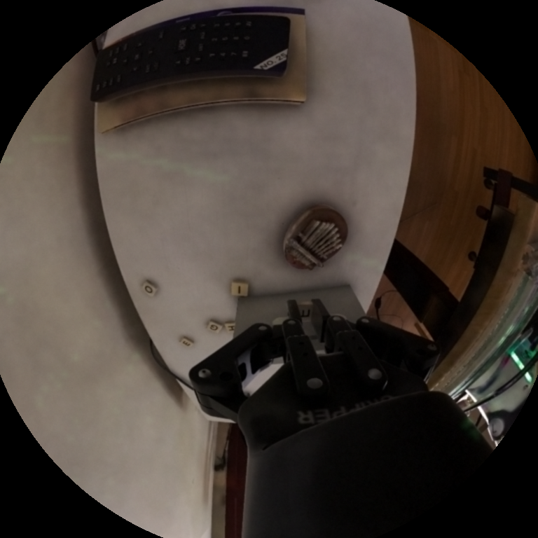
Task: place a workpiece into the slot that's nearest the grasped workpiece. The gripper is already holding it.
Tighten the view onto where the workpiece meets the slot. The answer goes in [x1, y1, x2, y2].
[270, 270, 370, 370]
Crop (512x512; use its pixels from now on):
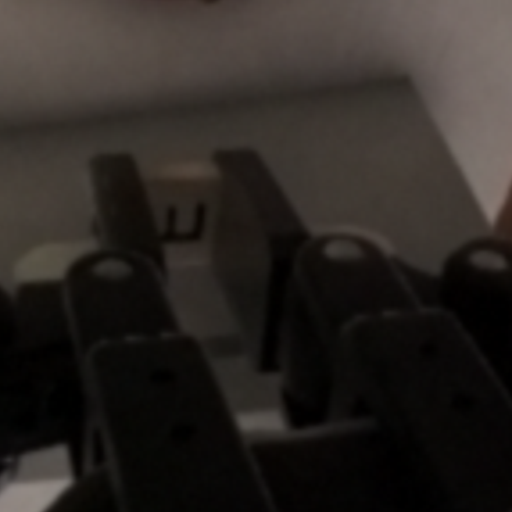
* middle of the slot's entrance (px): (224, 346)
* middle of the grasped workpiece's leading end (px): (163, 260)
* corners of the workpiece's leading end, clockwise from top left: (107, 254), (215, 248), (220, 265), (110, 271)
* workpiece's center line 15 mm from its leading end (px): (170, 191)
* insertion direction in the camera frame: [0.12, 0.84, 0.53]
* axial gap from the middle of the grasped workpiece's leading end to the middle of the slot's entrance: 24.5 mm
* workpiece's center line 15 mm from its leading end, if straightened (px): (162, 198)
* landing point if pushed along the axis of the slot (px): (164, 345)
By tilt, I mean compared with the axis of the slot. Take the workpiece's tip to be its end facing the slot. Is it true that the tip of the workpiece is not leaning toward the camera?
No
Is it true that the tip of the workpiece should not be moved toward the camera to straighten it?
Yes
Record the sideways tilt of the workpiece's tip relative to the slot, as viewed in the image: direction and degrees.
Left, 5°
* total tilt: 8°
